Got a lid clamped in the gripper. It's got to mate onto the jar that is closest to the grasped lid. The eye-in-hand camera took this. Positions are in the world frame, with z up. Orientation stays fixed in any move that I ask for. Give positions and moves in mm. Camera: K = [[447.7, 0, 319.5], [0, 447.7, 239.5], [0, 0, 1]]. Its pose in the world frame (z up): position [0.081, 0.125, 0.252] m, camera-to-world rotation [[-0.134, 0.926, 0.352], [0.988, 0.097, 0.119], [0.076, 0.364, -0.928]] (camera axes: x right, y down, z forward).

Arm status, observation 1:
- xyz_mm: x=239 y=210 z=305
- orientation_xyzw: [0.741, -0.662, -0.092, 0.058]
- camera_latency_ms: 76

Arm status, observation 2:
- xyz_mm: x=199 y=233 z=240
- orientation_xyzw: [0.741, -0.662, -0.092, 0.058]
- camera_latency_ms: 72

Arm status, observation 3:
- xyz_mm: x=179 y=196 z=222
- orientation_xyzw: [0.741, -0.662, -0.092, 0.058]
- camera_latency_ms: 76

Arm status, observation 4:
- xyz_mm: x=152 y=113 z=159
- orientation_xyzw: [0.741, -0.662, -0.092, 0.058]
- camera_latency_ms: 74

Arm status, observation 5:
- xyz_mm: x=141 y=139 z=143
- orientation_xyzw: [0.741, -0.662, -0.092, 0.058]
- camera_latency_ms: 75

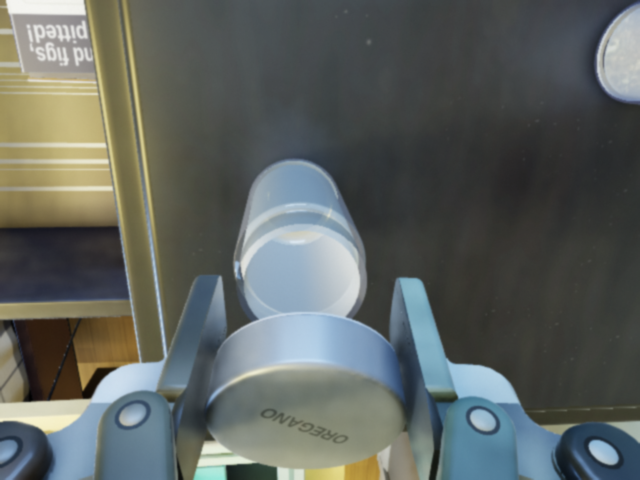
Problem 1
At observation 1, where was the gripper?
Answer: x=239 y=210 z=305

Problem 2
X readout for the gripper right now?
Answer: 141
